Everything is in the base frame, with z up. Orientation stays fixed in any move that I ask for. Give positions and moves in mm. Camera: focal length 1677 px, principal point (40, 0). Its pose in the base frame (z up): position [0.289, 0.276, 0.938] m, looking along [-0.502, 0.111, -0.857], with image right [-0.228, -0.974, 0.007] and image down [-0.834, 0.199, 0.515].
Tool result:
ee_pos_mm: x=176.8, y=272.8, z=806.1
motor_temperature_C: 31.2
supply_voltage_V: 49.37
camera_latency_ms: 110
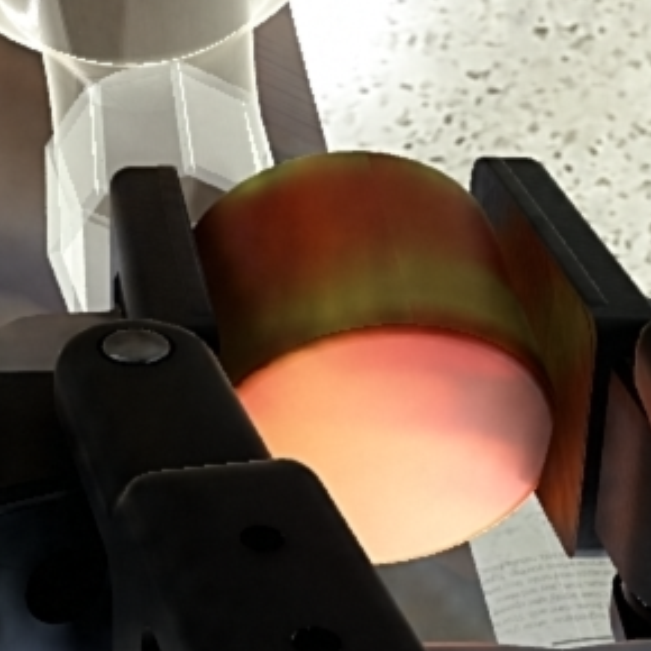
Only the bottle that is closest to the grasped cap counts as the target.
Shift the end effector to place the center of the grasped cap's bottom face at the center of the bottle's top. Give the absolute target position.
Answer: x=173.7, y=288.6, z=797.5
